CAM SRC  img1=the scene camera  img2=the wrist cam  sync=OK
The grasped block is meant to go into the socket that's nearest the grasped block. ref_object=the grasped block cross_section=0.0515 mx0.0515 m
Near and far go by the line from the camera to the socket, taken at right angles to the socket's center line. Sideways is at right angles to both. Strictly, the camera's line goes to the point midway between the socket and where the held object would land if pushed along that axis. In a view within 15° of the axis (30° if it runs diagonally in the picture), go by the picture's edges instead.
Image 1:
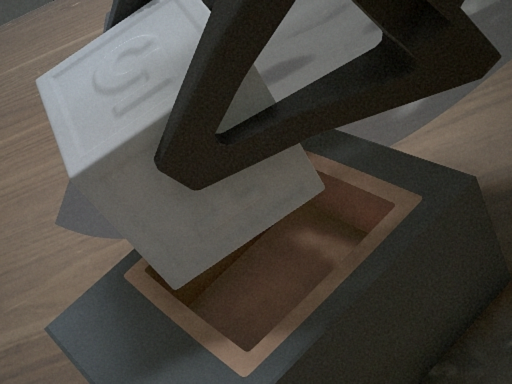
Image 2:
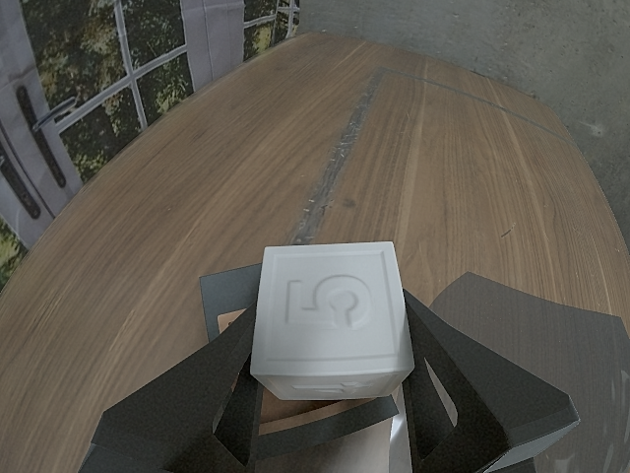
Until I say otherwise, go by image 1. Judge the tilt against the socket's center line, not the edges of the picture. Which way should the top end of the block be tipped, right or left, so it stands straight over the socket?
It should be tipped right.

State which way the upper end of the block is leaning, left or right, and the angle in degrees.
Left, 3 degrees

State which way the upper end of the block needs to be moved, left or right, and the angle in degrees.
Right, 3 degrees

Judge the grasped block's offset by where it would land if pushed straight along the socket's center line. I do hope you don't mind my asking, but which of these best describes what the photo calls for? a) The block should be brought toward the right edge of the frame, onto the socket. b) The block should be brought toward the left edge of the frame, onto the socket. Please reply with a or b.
a

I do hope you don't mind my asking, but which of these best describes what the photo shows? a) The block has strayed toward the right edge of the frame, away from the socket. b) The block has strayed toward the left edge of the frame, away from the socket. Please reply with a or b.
b

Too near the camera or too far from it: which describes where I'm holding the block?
Too far from it.

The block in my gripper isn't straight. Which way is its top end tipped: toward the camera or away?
Toward the camera.

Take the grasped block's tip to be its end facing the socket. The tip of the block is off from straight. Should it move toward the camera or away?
toward

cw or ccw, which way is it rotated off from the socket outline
cw

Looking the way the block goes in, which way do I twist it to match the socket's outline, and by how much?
Counterclockwise, 18°

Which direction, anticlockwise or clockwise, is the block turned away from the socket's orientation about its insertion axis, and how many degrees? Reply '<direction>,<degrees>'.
clockwise,18
